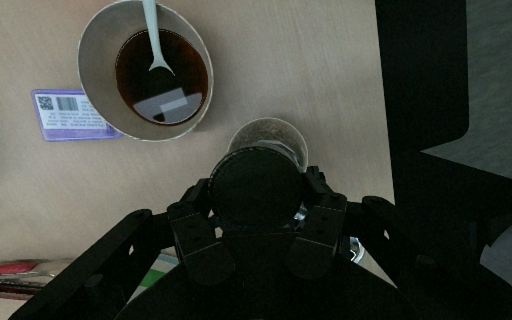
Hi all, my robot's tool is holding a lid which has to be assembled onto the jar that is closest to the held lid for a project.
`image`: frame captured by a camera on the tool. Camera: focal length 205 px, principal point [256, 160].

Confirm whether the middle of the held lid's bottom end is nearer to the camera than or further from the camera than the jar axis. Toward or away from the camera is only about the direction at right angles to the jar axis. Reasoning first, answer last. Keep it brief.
Leading end at [256, 184], jar at [268, 177]
Gap along the axis ≈ 20.8 mm
Pushed straight on, it lands at [256, 175]
Its miss has a component of 4.1 px nearer to the camera
Scale that way ≈ 1.08 px/mm
Offset = 4.1 / 1.08 = 3.8 mm
So: nearer

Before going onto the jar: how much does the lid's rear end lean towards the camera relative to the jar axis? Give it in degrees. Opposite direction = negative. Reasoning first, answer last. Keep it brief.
If it were straight, the lid would be seen about 23° from end-on
It's seen about 23° from end-on
Its rear end leans 23 - 23 = 0°
So: 0

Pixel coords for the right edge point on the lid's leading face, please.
[300, 177]

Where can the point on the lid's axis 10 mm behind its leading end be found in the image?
[257, 189]

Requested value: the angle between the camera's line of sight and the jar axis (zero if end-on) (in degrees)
22

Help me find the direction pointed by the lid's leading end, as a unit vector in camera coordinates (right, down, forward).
[-0.03, -0.28, 0.96]

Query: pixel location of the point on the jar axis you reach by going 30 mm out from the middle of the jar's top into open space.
[271, 191]

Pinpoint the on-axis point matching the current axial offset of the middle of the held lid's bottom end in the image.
[270, 186]

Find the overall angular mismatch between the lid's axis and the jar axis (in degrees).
0
